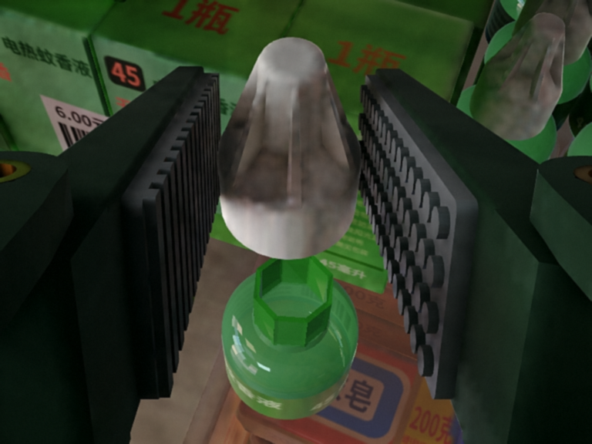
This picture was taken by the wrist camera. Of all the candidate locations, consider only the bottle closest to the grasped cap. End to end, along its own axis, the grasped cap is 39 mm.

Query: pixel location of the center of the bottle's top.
(293, 285)

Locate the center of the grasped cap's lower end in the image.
(288, 200)

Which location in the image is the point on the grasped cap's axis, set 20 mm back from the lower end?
(290, 137)

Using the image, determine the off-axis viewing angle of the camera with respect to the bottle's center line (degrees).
27

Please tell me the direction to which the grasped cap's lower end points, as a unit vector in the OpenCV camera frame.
[-0.03, 0.52, 0.85]

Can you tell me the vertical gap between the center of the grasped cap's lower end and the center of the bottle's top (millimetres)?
42

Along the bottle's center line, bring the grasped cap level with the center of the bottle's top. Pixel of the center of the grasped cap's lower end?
(283, 293)

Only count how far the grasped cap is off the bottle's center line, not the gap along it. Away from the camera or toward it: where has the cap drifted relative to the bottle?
Toward it

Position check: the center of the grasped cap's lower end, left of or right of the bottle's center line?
left

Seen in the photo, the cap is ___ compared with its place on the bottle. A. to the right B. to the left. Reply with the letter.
B

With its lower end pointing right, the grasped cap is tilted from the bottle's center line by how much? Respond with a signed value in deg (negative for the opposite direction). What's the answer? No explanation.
1

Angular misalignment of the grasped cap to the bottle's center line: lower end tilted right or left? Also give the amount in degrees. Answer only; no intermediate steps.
1 degree right
